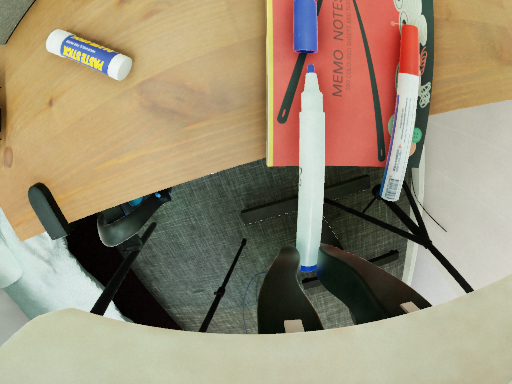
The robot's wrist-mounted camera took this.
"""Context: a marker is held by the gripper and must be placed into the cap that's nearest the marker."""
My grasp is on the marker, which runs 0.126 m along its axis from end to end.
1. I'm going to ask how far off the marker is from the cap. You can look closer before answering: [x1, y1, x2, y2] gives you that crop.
[270, 40, 370, 140]
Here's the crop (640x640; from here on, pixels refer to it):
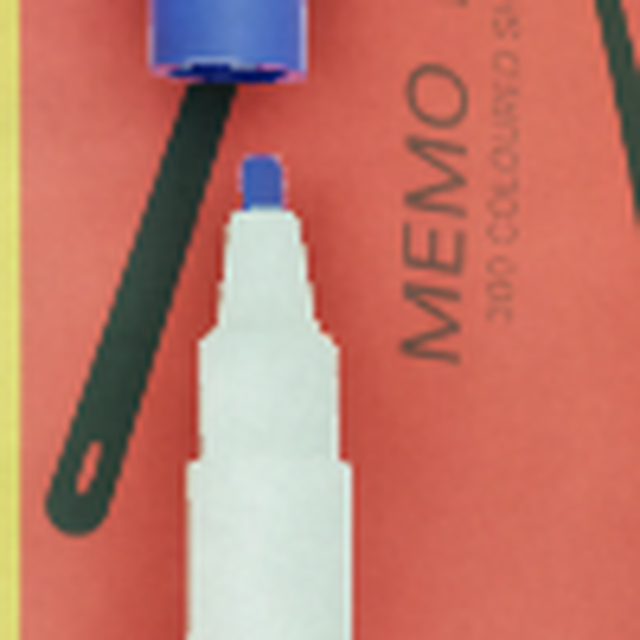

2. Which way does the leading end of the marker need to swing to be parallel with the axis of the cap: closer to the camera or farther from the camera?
closer

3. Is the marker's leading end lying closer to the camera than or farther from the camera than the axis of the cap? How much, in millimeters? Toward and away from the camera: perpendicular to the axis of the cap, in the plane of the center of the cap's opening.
Unclear from this view: somewhere between 23.0 mm closer and 4.0 mm closer. I'd look again from closer, or from another side.

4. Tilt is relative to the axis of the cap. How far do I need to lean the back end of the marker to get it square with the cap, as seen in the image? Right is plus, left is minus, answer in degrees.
-3°

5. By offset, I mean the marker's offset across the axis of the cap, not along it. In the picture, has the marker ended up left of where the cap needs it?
No

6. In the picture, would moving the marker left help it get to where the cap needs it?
Yes
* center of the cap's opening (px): (228, 73)
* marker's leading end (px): (261, 158)
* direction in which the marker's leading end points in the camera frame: [-0.01, -0.98, -0.20]

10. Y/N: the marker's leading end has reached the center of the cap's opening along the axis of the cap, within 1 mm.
no
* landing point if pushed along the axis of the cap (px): (261, 61)
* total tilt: 14 deg
